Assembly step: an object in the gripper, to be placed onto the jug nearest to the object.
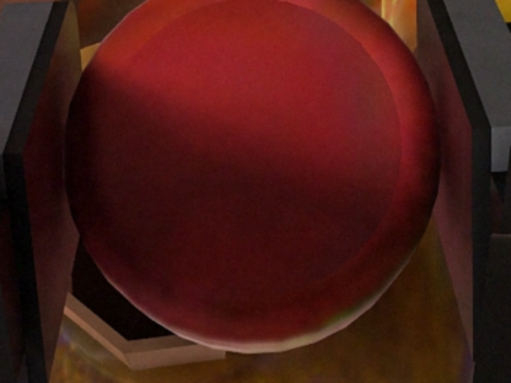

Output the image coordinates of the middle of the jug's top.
[163, 226]
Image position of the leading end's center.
[255, 179]
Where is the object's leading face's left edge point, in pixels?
[86, 177]
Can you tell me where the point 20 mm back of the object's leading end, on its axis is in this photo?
[254, 147]
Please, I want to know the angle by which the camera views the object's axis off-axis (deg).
9 degrees
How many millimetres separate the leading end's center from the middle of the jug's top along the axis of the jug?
Can't tell exactly when looking along the axis: roughly 16 to 36 mm. A look from the side would help.
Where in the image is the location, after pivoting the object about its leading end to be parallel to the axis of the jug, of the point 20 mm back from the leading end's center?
[256, 129]
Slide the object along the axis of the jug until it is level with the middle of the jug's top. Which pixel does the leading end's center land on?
[255, 222]
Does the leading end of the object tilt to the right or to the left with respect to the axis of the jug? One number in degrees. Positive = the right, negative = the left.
1
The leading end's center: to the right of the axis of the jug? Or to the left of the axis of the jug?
right
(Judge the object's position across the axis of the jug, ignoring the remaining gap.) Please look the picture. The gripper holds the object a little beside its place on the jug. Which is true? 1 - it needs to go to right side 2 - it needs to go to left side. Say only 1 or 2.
2
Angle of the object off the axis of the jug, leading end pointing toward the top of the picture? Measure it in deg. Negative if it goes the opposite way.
5
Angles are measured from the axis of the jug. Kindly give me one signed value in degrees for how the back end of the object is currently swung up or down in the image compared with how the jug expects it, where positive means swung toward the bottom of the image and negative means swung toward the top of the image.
+5°
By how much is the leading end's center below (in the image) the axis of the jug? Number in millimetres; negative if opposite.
-1
